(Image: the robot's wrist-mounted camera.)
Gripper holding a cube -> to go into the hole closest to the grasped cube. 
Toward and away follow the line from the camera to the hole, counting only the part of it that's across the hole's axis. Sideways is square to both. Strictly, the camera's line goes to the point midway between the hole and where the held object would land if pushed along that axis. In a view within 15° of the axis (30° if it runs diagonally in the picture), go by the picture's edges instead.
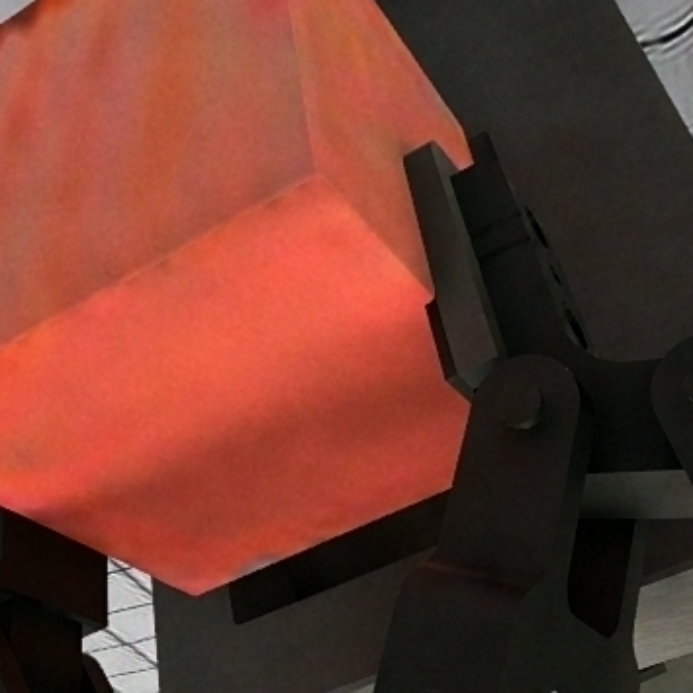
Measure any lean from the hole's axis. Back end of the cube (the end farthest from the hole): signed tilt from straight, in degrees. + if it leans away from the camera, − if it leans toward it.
2°

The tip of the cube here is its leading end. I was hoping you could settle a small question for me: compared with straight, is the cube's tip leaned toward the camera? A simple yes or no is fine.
Yes

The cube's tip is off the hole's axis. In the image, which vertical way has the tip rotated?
Down
